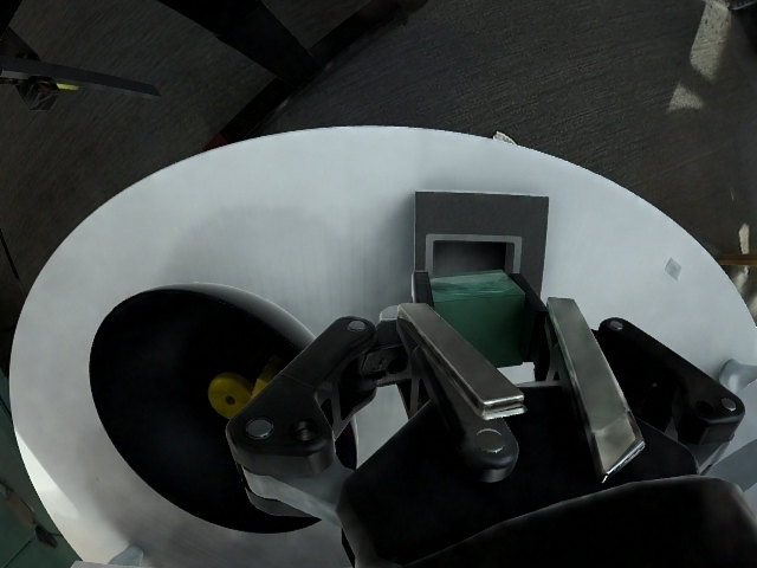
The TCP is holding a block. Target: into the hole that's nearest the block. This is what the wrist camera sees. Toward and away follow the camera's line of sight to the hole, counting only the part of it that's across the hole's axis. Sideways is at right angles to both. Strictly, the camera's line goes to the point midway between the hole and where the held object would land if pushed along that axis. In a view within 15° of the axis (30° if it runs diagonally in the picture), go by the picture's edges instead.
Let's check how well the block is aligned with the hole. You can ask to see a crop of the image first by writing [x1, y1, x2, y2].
[360, 160, 570, 370]
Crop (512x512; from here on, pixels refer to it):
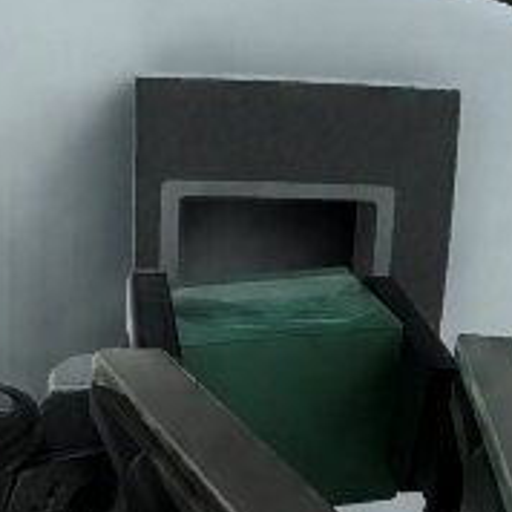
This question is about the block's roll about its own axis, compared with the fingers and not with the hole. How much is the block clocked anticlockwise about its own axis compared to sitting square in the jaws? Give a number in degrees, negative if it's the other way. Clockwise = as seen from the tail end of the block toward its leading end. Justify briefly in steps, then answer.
Across its leading end, its midline runs from (157, 359) to (346, 342)
Square in the fingers, that would run from (157, 350) to (346, 352)
So it's rolled about 6° anticlockwise
Answer: 6
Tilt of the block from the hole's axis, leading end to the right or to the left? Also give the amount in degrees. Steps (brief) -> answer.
Leading end at (253, 351)
30 mm back along its center line: (283, 412)
If it were straight, that would be at (277, 413)
The difference has a component of 6.0 px to the right
At about 6.17 px/mm, that's 6.0 / 6.17 = 1.0 mm
Its tail end leans asin(1.0 / 30) = 2° that way, so its leading end points to the left
Answer: Left, 2°
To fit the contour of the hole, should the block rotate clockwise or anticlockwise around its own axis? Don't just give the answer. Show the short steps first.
Across its leading end, its midline runs from (157, 359) to (346, 342)
Matched to the hole, that would run from (157, 351) to (346, 351)
So it's rolled about 5° anticlockwise
Answer: Clockwise
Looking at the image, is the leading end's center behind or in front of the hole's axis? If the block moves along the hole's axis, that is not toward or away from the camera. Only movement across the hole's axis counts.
Behind
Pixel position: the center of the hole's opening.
(275, 282)
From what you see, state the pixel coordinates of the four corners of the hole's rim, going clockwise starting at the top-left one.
(179, 195), (378, 200), (363, 364), (173, 361)
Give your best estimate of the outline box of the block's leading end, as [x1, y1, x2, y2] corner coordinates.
[151, 265, 346, 434]
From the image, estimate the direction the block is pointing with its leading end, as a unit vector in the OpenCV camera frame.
[0.04, -0.28, 0.96]
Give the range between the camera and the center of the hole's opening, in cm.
20.4 cm
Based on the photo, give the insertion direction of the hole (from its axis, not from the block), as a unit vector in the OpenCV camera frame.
[0.08, -0.29, 0.96]
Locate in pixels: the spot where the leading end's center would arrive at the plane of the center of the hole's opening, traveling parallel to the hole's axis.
(238, 313)
